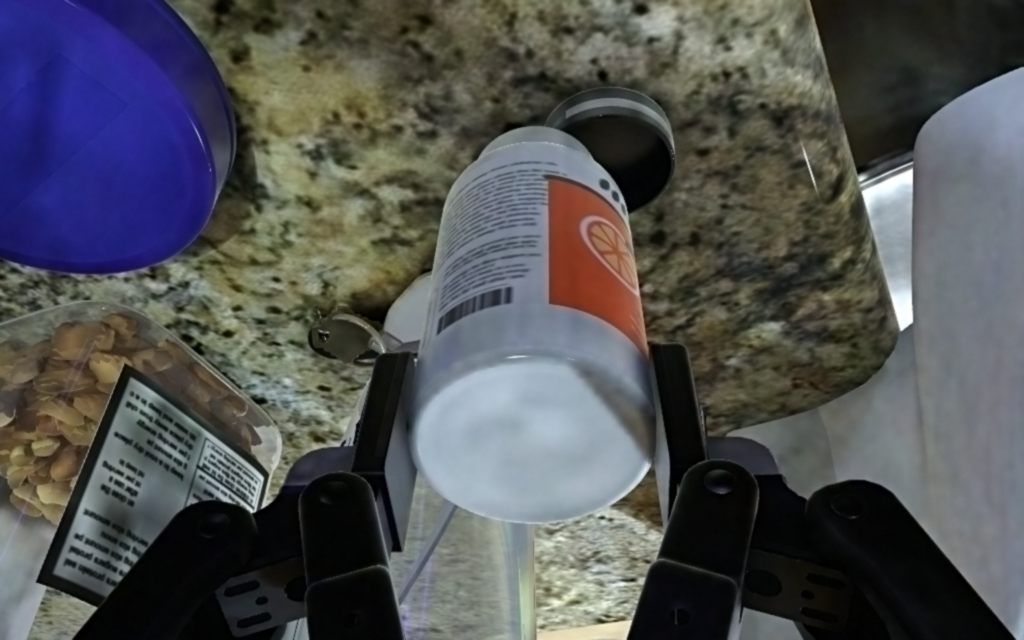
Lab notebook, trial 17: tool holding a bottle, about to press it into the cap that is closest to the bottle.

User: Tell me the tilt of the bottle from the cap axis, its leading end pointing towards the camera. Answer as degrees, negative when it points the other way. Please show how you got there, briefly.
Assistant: Leading end at (535, 184)
50 mm back along its center line: (534, 287)
If it were straight, that would be at (531, 316)
The difference has a component of 26.5 px closer to the camera
At about 2.61 px/mm, that's 26.5 / 2.61 = 10.2 mm
Its back end leans asin(10.2 / 50) = 12° that way, so its leading end points farther from the camera
=> -12
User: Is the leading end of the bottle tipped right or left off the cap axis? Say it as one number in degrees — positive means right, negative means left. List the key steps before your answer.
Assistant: Leading end at (535, 184)
50 mm back along its center line: (534, 287)
If it were straight, that would be at (531, 316)
The difference has a component of 4.2 px right
At about 4.0 px/mm, that's 4.2 / 4.0 = 1.0 mm
Its back end leans asin(1.0 / 50) = 1° that way, so its leading end points left
=> -1
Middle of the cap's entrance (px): (607, 169)
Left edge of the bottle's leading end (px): (472, 186)
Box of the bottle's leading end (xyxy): [472, 126, 598, 236]
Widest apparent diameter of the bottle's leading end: 126 px
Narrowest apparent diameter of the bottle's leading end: 110 px
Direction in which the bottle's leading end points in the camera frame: [0.03, -0.63, 0.78]
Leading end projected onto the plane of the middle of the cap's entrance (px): (535, 168)
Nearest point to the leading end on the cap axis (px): (608, 184)
